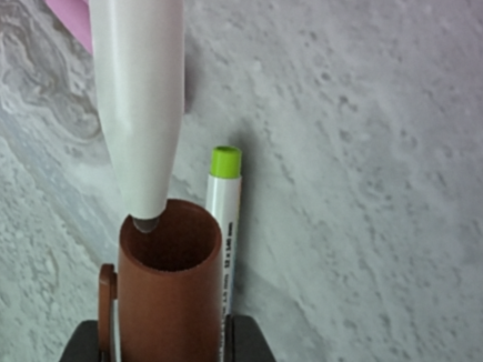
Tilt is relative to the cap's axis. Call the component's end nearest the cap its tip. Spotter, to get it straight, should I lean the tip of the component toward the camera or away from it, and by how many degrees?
Away from the camera, 14°

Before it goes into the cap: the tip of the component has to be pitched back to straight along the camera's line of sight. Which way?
Away from the lens

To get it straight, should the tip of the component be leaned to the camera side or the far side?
Lean it 14° to the far side.

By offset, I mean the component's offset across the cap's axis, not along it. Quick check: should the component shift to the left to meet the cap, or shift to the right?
It should shift to the right.

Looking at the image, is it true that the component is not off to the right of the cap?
Yes

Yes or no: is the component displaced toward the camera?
Yes

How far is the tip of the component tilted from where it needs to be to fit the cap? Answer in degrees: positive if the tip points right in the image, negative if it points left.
+2°

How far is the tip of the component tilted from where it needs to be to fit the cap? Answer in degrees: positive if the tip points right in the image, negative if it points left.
+2°
